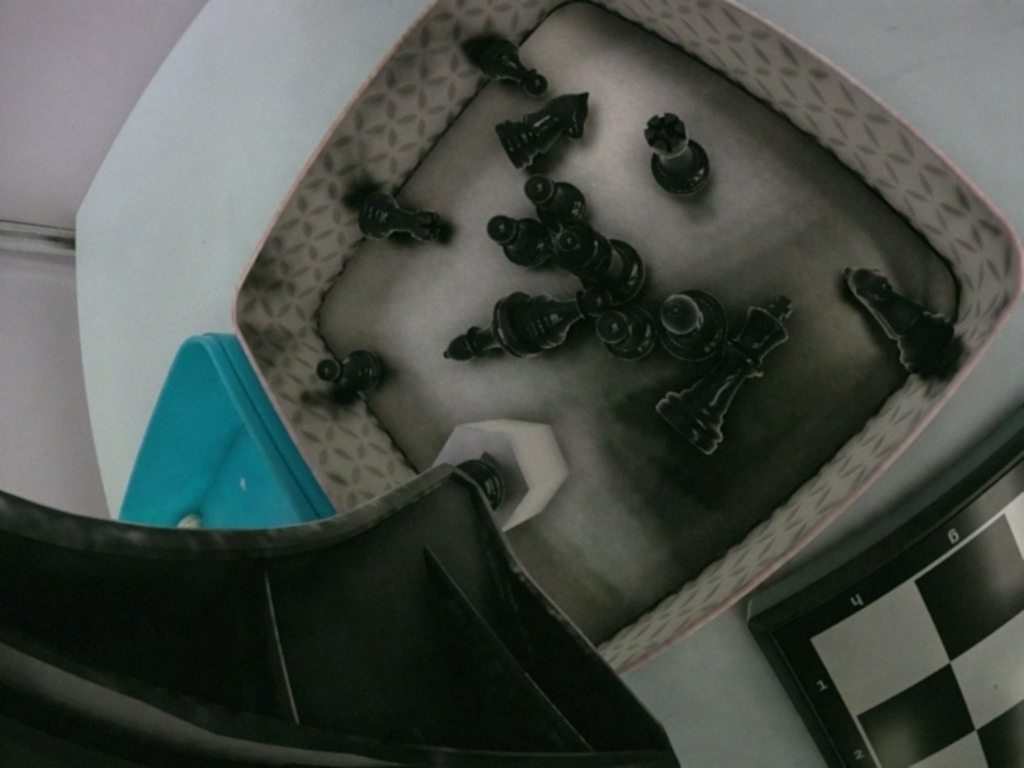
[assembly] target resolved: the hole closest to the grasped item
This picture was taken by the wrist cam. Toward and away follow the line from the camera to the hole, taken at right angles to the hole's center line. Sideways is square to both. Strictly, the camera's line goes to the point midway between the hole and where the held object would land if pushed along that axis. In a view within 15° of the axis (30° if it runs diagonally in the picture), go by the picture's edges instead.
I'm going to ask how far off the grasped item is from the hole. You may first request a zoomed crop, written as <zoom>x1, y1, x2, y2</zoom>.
<zoom>410, 430, 530, 550</zoom>
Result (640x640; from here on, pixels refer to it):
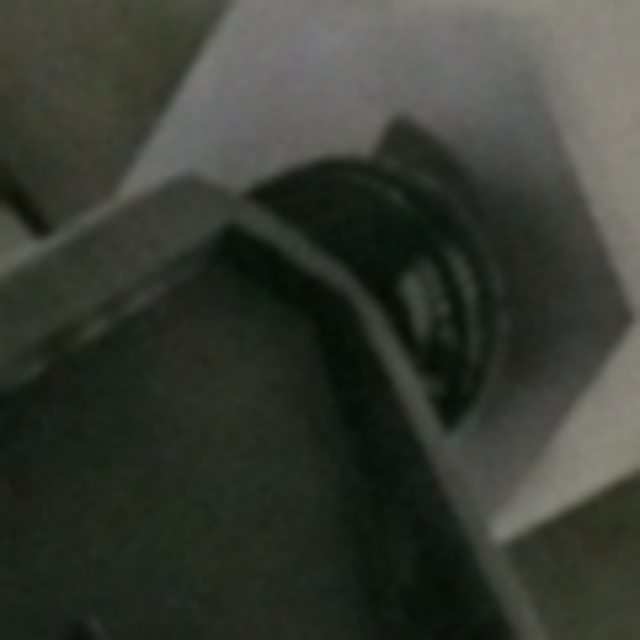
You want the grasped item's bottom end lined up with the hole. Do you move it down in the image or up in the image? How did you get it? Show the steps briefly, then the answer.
Leading end at (367, 303), hole at (358, 264)
Gap along the axis ≈ 1.6 mm
Pushed straight in, it lands at (383, 297)
Its miss has a component of 39.4 px down in the image
Scale that way ≈ 19.42 px/mm
Offset = 39.4 / 19.42 = 2.0 mm
Answer: Up
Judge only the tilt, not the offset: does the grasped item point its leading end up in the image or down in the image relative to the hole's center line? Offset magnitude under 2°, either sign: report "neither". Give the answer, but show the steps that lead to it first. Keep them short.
Leading end at (367, 303)
10 mm back along its center line: (267, 355)
If it were straight, that would be at (261, 339)
The difference has a component of 17.7 px down in the image
At about 20.89 px/mm, that's 17.7 / 20.89 = 0.8 mm
Its tail end leans asin(0.8 / 10) = 5° that way, so its leading end points up in the image
Answer: Up
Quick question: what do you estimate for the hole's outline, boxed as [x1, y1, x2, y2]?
[220, 102, 503, 423]
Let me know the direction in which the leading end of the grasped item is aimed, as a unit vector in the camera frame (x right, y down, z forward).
[0.42, -0.08, 0.90]
